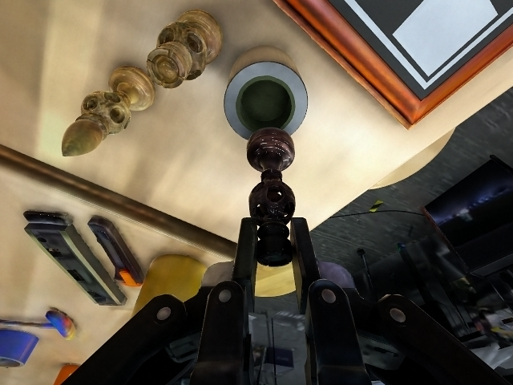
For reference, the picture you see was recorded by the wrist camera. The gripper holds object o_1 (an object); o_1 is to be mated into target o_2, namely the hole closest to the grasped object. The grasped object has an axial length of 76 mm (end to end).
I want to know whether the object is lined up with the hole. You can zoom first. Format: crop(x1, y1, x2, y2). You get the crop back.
crop(150, 40, 450, 340)
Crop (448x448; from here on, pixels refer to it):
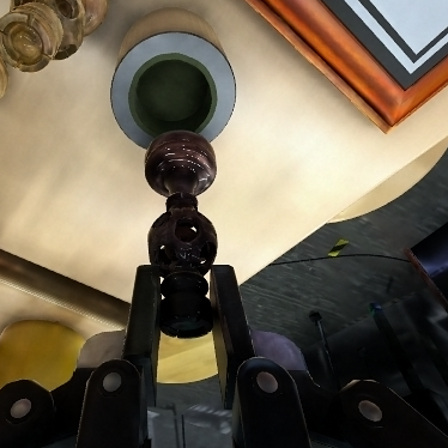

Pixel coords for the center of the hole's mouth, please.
(173, 100)

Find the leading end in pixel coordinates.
(180, 158)

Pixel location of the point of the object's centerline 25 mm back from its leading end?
(181, 201)

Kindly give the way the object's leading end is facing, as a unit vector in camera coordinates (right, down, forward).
[0.01, -0.78, 0.63]

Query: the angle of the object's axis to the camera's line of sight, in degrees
40

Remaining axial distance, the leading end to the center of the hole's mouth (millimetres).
11.1 mm

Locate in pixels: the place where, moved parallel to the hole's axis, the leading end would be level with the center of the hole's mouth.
(179, 145)

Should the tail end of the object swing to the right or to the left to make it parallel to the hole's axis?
right

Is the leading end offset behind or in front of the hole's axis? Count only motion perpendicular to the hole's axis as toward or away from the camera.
behind

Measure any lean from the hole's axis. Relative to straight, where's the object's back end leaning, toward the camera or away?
It's leaning away from the camera.

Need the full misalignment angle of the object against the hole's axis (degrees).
9

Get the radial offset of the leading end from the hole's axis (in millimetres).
21.0
